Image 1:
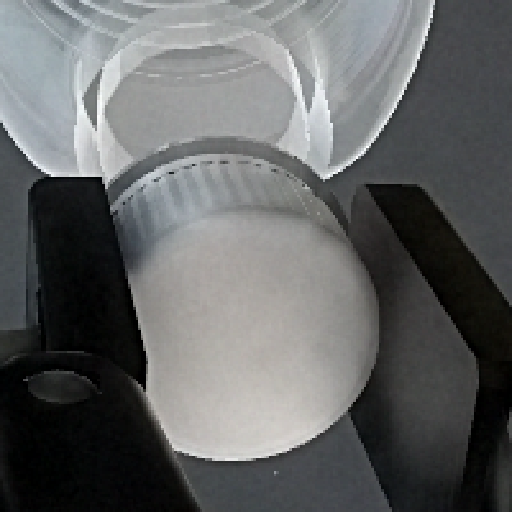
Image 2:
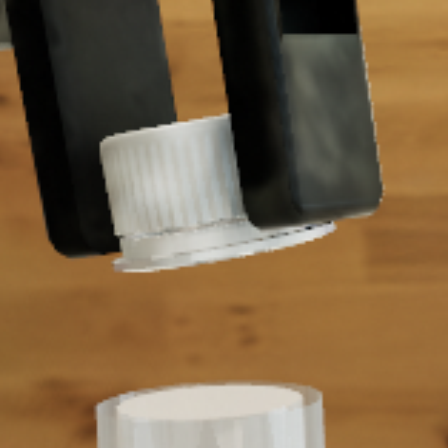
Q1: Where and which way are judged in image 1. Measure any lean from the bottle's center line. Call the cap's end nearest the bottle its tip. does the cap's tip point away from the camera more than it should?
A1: yes
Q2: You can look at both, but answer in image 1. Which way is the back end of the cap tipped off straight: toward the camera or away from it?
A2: The back end is tipped toward the camera.
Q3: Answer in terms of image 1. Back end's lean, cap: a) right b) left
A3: a
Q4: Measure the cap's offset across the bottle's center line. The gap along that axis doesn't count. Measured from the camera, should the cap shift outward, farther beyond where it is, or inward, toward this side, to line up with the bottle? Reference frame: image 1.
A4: Inward
